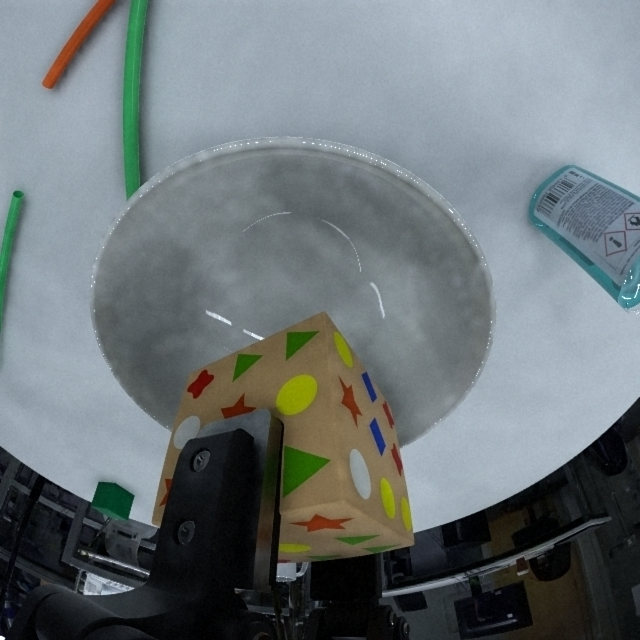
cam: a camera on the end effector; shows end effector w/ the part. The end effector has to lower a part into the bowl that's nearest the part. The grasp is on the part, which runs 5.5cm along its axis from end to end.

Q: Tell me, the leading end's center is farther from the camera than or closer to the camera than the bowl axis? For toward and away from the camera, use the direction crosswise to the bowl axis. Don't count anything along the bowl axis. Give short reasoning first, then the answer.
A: Leading end at (295, 391), bowl at (285, 372)
Gap along the axis ≈ 4.4 mm
Pushed straight in, it lands at (295, 382)
Its miss has a component of 9.3 px farther from the camera
Scale that way ≈ 1.84 px/mm
Offset = 9.3 / 1.84 = 5.1 mm
Final answer: Farther

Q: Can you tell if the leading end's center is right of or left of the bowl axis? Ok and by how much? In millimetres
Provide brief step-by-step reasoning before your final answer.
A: Leading end at (295, 391), bowl at (285, 372)
Gap along the axis ≈ 4.4 mm
Pushed straight in, it lands at (295, 382)
Its miss has a component of 11.2 px right
Scale that way ≈ 2.78 px/mm
Offset = 11.2 / 2.78 = 4.0 mm
Final answer: 4.0 mm right

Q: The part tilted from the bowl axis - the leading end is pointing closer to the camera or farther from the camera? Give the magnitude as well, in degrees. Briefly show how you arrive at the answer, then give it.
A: Leading end at (295, 391)
50 mm back along its center line: (291, 530)
If it were straight, that would be at (287, 530)
The difference has a component of 0.3 px closer to the camera
At about 0.88 px/mm, that's 0.3 / 0.88 = 0.3 mm
Its tail end leans asin(0.3 / 50) = 0° that way
Final answer: 0°

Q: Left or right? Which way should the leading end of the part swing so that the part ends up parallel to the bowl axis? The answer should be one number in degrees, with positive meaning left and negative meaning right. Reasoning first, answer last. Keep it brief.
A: Leading end at (295, 391)
50 mm back along its center line: (291, 530)
If it were straight, that would be at (287, 530)
The difference has a component of 3.9 px right
At about 3.74 px/mm, that's 3.9 / 3.74 = 1.0 mm
Its tail end leans asin(1.0 / 50) = 1° that way, so its leading end points left
Final answer: -1

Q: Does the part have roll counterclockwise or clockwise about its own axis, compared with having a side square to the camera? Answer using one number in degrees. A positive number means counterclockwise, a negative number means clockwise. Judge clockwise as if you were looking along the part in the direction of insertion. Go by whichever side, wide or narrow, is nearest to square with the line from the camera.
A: 33
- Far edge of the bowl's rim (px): (280, 464)
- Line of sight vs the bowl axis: 48°
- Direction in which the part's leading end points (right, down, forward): [-0.03, -0.61, 0.79]
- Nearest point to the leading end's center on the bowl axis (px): (284, 381)
